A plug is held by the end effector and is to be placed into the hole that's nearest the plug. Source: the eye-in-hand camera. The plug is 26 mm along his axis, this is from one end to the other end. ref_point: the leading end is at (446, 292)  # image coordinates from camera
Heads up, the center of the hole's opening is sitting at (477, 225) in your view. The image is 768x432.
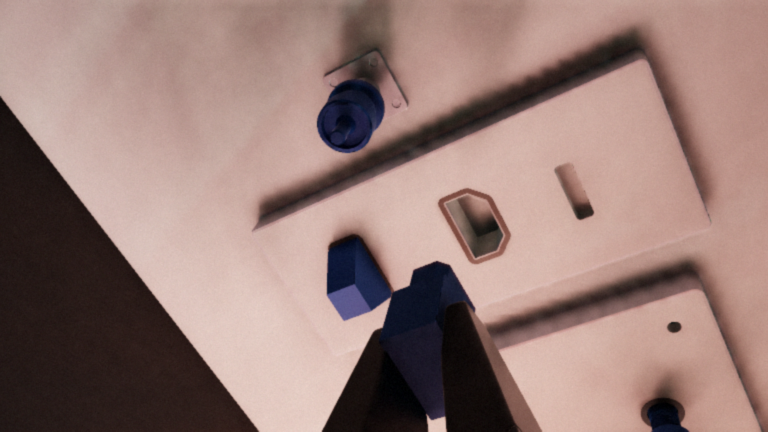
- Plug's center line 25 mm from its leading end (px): (434, 369)
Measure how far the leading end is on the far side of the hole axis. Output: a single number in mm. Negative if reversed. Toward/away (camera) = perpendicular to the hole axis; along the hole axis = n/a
-3
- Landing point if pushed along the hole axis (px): (459, 212)
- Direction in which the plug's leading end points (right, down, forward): [0.18, -0.48, 0.86]
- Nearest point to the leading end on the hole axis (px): (468, 308)
